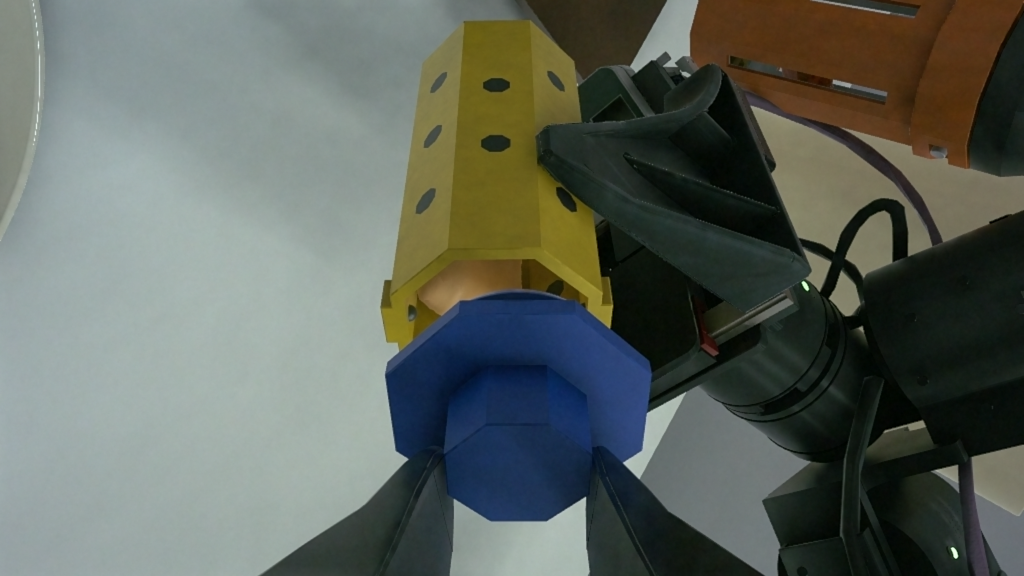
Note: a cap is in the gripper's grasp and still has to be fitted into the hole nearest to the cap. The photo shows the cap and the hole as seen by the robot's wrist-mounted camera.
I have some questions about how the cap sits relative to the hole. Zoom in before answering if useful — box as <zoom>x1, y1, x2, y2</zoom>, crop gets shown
<zoom>230, 26, 780, 576</zoom>
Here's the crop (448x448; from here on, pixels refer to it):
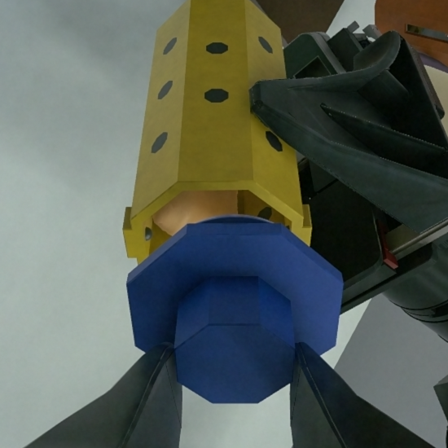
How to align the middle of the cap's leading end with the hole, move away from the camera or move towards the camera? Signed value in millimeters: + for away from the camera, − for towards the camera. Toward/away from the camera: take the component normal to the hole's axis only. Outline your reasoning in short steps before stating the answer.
Leading end at (234, 272), hole at (217, 243)
Gap along the axis ≈ 20.7 mm
Pushed straight in, it lands at (233, 210)
Its miss has a component of 32.2 px towards the camera
Scale that way ≈ 2.57 px/mm
Offset = 32.2 / 2.57 = 12.5 mm
Final answer: +12.5
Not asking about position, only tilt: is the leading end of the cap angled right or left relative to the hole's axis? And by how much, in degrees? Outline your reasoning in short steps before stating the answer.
Leading end at (234, 272)
20 mm back along its center line: (234, 333)
If it were straight, that would be at (236, 343)
The difference has a component of 1.5 px left
At about 4.65 px/mm, that's 1.5 / 4.65 = 0.3 mm
Its rear end leans asin(0.3 / 20) = 1° that way, so its leading end points right
Final answer: 1 degree right
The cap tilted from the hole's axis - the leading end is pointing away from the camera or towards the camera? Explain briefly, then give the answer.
If it were straight, the cap would be seen about 50° from end-on
It's seen about 41° from end-on
Its rear end leans 50 - 41 = 9° towards the camera, so its leading end points away from the camera
Final answer: Away
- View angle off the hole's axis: 48 degrees
